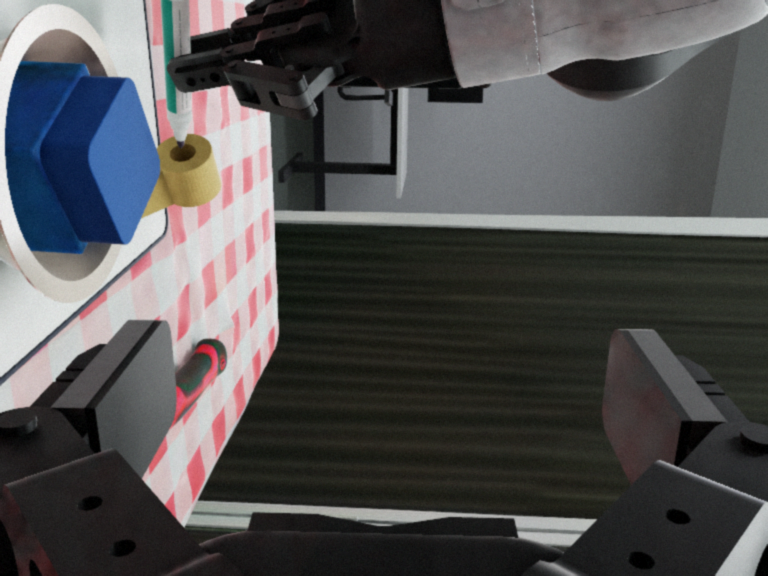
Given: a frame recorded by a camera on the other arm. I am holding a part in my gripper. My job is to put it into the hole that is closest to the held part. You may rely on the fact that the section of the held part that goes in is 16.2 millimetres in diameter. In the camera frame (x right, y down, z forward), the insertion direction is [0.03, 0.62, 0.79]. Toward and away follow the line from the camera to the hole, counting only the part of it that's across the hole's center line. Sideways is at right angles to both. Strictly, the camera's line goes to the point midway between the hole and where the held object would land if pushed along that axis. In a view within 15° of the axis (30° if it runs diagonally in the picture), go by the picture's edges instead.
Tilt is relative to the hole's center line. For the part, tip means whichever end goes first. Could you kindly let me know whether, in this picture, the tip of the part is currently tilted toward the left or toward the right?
The tip is tilted toward the left.
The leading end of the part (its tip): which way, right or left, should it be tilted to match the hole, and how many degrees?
Right, 11.5°
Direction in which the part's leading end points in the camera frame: [-0.18, 0.63, 0.76]
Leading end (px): (180,147)
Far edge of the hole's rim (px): (180,144)
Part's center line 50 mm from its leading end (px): (178,88)
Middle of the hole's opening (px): (182,152)
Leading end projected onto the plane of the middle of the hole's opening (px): (182,153)
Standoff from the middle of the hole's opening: 4.8 mm
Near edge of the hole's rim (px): (185,160)
